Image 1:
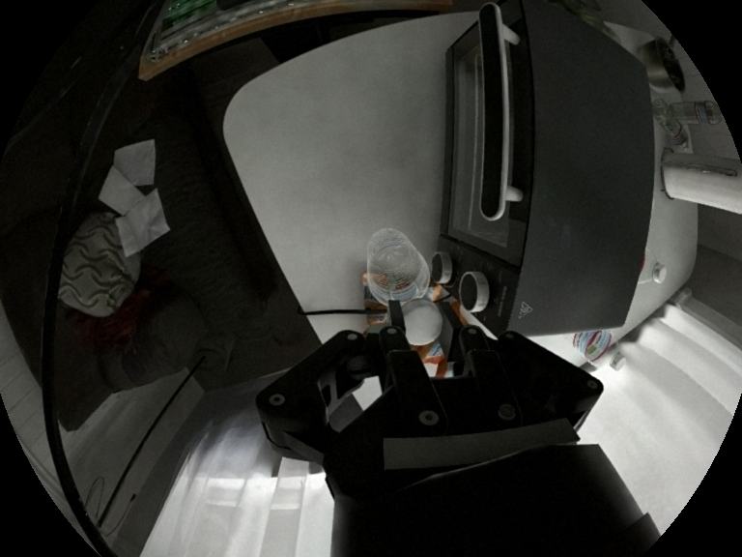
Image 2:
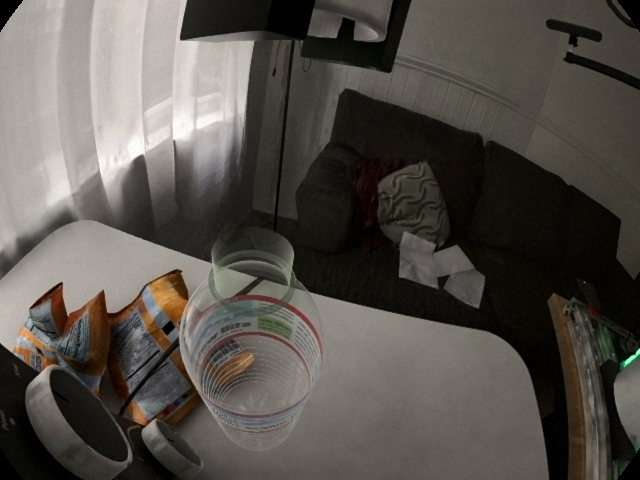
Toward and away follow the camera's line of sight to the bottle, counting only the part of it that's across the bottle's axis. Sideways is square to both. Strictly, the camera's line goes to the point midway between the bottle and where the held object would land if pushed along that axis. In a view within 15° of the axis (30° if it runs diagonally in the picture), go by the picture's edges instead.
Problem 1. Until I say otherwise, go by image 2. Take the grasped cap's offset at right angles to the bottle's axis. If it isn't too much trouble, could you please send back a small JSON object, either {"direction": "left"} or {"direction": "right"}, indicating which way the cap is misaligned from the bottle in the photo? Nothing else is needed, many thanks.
{"direction": "right"}
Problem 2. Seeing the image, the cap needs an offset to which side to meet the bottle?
The left
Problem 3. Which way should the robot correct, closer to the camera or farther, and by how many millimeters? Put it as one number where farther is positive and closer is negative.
+5.7 mm
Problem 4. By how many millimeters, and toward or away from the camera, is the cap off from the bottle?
5.7 mm toward the camera.
